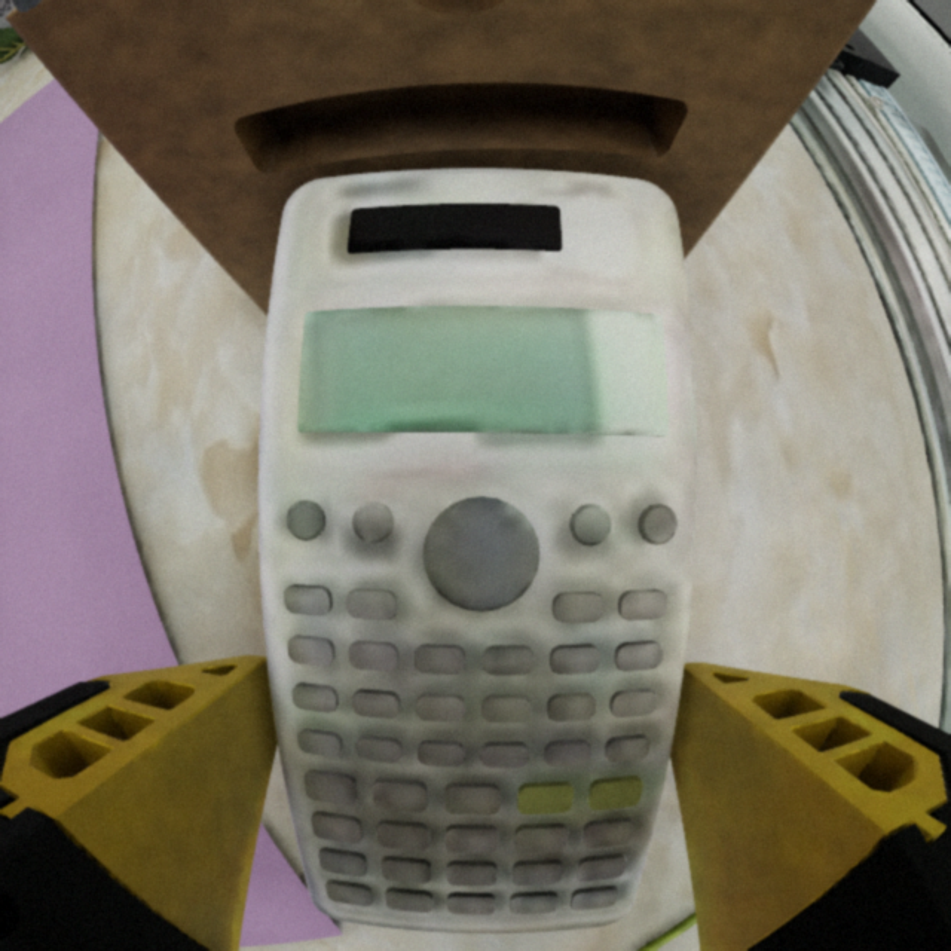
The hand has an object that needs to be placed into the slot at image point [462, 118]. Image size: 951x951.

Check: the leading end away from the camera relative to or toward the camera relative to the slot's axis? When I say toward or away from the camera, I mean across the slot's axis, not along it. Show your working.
Leading end at (479, 180), slot at (462, 118)
Gap along the axis ≈ 4.0 mm
Pushed straight in, it lands at (478, 166)
Its miss has a component of 49.1 px away from the camera
Scale that way ≈ 3.4 px/mm
Offset = 49.1 / 3.4 = 14.4 mm
So: Away
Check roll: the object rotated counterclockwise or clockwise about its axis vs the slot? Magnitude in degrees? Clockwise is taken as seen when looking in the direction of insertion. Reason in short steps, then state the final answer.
Across its leading end, its midline runs from (309, 191) to (651, 192)
Matched to the slot, that would run from (307, 189) to (649, 194)
So it's rolled about 2° counterclockwise
So: 2° counterclockwise
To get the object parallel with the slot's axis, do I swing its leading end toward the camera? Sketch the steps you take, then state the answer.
If it were straight, the object would be seen about 49° from end-on
It's seen about 55° from end-on
Its tail end leans 55 - 49 = 6° away from the camera, so its leading end points toward the camera
So: No
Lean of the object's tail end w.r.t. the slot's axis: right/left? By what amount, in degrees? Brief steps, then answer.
Leading end at (479, 180)
50 mm back along its center line: (477, 419)
If it were straight, that would be at (496, 414)
The difference has a component of 20.2 px left
At about 5.83 px/mm, that's 20.2 / 5.83 = 3.5 mm
Its tail end leans asin(3.5 / 50) = 4° that way, so its leading end points right
So: 4° left
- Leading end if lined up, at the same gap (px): (463, 132)
